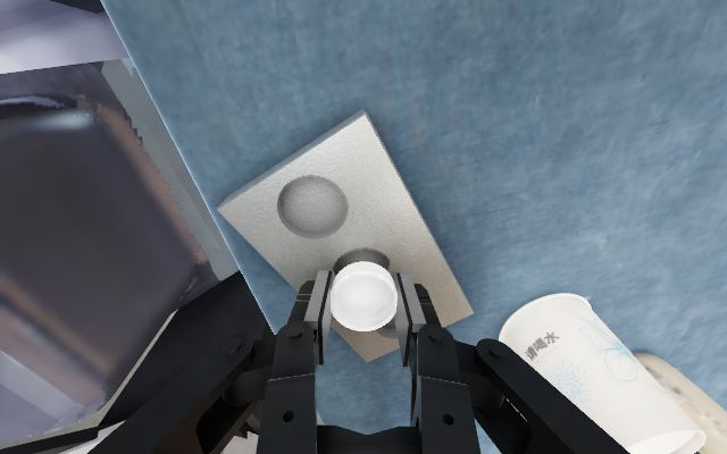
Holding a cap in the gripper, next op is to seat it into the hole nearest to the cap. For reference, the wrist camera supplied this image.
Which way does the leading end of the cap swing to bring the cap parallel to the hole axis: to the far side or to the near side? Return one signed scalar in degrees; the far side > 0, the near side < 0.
-11

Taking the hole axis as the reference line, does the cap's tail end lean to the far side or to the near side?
Near side

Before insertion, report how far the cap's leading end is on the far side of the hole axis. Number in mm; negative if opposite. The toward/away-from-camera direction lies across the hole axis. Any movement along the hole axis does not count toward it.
-0.1

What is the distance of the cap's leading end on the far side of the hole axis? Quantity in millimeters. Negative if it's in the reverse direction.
-0.1

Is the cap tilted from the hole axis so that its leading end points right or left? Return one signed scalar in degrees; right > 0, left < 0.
4

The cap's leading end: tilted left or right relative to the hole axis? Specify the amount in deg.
4° right

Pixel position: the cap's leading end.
(363, 287)

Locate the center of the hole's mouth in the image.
(362, 273)

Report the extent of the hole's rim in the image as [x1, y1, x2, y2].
[332, 247, 391, 295]

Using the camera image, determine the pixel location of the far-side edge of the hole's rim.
(365, 295)

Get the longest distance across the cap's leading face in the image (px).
60

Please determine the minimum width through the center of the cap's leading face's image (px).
53

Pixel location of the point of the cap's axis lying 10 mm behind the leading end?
(363, 298)

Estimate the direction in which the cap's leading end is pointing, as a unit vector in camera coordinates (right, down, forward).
[-0.01, -0.30, 0.95]

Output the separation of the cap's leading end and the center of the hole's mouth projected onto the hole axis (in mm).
12.2

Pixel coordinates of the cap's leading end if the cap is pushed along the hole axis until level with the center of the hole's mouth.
(361, 272)
